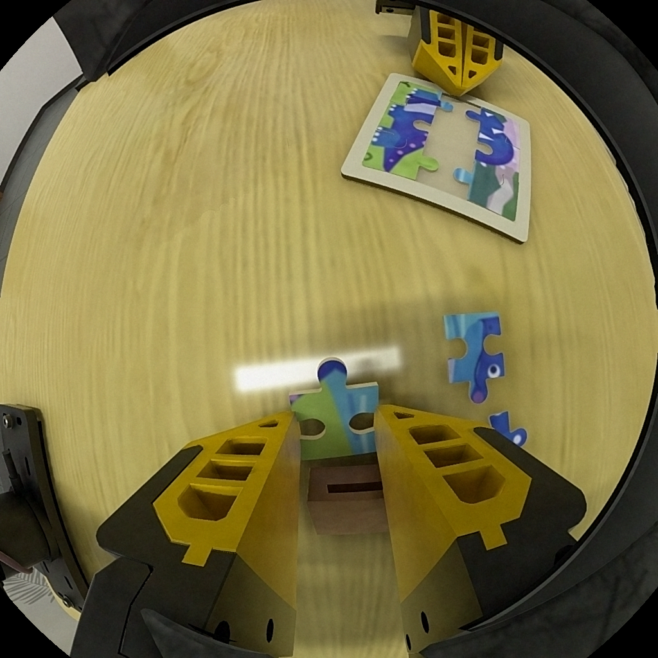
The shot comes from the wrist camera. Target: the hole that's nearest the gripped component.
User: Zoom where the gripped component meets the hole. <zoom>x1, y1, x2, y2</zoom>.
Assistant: <zoom>210, 290, 470, 550</zoom>
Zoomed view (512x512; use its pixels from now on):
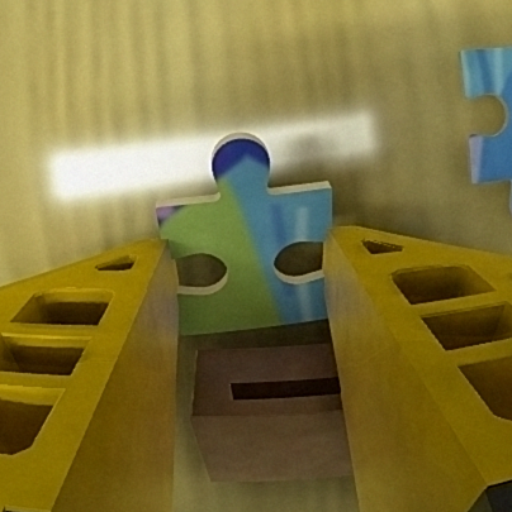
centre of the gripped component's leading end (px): x=255, y=324
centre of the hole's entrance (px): x=314, y=387
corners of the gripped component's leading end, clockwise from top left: x=181, y=328, x=328, y=310, x=331, y=317, x=180, y=335
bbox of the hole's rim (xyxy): [229, 370, 400, 400]
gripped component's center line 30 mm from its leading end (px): x=243, y=190
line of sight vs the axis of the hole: 32°
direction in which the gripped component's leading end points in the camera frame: [0.09, 0.93, 0.35]
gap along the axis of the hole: 3 mm
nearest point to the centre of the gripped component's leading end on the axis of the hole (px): x=315, y=377
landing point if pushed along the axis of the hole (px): x=257, y=334
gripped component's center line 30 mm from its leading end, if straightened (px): x=242, y=201
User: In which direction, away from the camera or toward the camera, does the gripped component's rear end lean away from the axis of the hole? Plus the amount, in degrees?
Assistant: away, 5°
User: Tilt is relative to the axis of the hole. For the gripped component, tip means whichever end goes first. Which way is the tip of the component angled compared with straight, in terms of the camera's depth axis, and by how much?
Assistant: Toward the camera, 5°
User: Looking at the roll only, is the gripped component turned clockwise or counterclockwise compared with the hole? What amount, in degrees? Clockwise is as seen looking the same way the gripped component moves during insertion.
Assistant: counterclockwise, 6°
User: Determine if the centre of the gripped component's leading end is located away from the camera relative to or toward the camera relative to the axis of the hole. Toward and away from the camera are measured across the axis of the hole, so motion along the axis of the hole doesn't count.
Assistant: away
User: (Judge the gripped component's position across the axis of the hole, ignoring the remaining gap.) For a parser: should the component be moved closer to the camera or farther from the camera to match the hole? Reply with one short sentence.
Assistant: It should be moved closer to the camera.
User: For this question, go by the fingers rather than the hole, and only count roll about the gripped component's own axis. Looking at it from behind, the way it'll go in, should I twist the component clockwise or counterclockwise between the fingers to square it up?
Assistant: clockwise
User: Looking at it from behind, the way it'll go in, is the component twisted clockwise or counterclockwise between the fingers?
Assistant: counterclockwise
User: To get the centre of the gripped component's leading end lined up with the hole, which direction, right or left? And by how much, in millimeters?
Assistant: right, 10 mm
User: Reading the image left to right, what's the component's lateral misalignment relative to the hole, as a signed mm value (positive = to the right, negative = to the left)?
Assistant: -10 mm
